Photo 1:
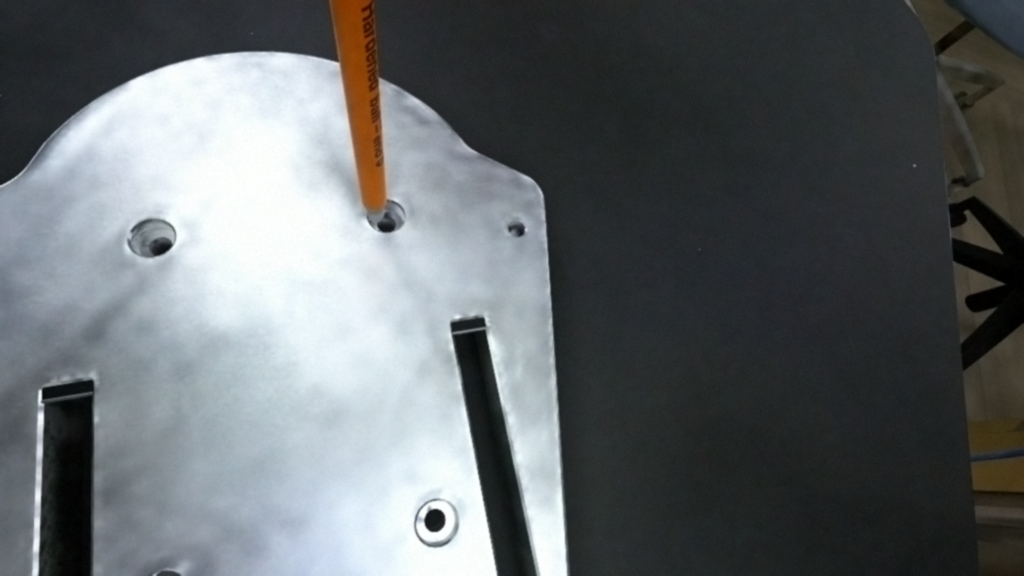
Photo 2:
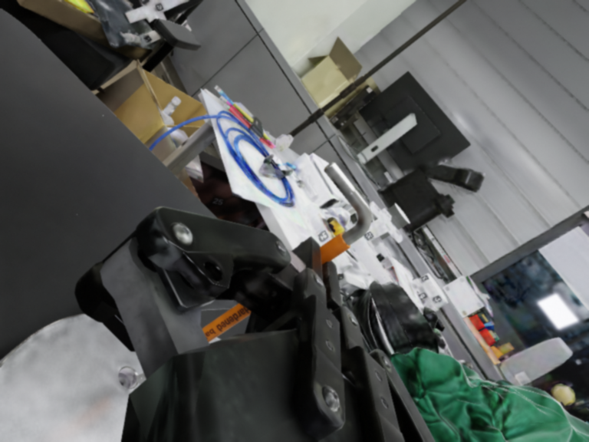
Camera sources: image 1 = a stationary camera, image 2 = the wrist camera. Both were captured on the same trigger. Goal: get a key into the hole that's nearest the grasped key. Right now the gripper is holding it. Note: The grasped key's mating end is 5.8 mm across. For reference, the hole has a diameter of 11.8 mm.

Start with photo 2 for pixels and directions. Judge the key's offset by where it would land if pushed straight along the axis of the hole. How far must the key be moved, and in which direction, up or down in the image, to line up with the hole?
4.7 mm up
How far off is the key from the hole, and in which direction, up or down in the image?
4.7 mm down
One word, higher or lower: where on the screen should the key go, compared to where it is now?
higher
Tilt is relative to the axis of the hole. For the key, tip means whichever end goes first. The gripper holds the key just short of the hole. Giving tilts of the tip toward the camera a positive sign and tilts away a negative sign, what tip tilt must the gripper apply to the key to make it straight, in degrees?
+2°
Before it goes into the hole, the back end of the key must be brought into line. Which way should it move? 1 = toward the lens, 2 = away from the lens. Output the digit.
2
